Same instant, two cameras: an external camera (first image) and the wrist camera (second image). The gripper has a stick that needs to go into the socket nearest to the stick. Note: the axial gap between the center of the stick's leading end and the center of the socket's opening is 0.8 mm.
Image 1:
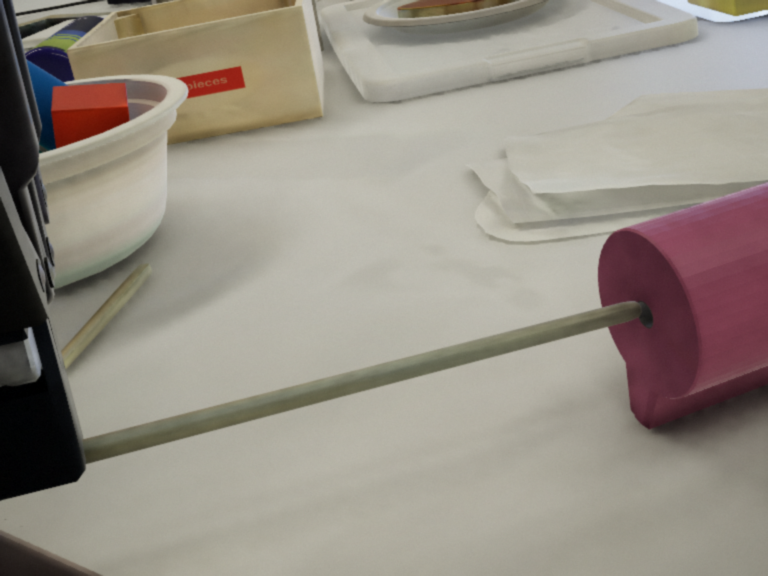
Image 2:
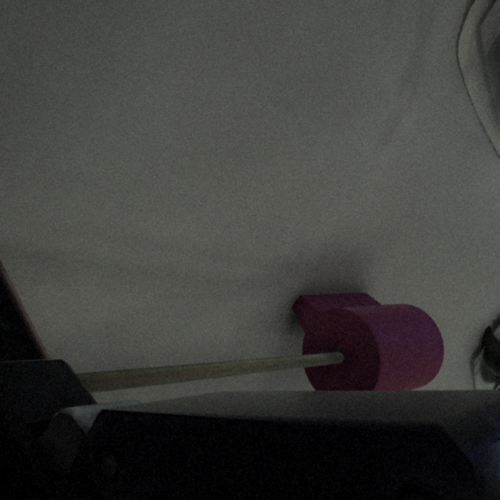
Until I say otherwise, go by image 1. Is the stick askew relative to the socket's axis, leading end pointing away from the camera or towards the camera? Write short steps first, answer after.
If it were straight, the stick would be seen about 62° from end-on
It's seen about 65° from end-on
Its rear end leans 65 - 62 = 3° away from the camera, so its leading end points towards the camera
Answer: towards

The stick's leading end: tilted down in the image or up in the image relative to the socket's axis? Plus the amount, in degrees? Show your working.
Leading end at [638, 308]
50 mm back along its center line: [433, 361]
If it were straight, that would be at [441, 376]
The difference has a component of 16.8 px up in the image
At about 4.59 px/mm, that's 16.8 / 4.59 = 3.7 mm
Its rear end leans asin(3.7 / 50) = 4° that way, so its leading end points down in the image
Answer: down, 4°

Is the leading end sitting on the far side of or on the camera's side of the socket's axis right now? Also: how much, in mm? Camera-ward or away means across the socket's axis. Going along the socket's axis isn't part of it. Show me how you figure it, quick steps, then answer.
Image 1: leading end at [638, 308], socket at [644, 314]
Image 2: leading end at [340, 357], socket at [338, 357]
Let g be the gap along the axis, d the offset away from image 1's camera, and s the offset downward in image 1
s ≈ -1.8 mm
In image 1 it looks 0.8 mm out along the axis: 0.88 g + 0.47 d = 0.8
In image 2 it looks 0.3 mm across the axis (down is positive): -0.97 d - 0.24 s = 0.3
Solving: g = 0.8 mm, d = 0.1 mm
Answer: far side, 0.1 mm
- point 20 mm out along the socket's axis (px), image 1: [568, 341]
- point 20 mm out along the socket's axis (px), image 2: [307, 362]
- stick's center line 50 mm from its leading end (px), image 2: [263, 365]
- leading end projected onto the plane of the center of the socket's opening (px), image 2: [342, 357]
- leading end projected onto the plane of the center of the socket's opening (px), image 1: [641, 307]

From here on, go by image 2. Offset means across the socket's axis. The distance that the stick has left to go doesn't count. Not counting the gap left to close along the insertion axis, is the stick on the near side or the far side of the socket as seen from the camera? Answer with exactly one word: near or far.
near

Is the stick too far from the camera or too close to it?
Too close to the camera, by 1.8 mm.
